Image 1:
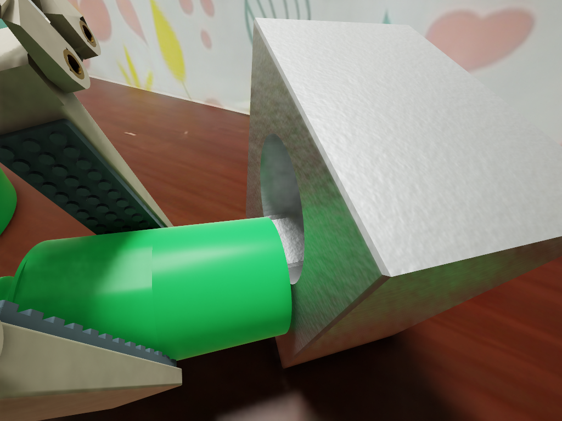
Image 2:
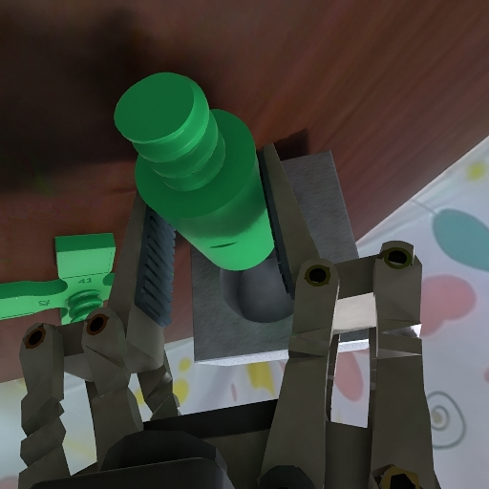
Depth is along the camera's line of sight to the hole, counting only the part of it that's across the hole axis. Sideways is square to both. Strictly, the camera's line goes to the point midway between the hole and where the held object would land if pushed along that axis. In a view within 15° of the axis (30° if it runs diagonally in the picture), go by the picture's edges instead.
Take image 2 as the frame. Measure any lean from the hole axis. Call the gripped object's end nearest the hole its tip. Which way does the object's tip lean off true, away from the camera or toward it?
Away
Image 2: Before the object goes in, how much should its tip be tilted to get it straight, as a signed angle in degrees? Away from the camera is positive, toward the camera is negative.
-3°
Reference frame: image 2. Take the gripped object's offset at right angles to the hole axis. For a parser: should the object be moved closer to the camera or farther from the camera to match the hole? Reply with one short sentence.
It should be moved closer to the camera.
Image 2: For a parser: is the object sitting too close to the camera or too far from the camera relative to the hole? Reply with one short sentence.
It is too far from the camera.
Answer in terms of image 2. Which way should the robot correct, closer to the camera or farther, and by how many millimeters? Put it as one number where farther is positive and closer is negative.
-27.2 mm
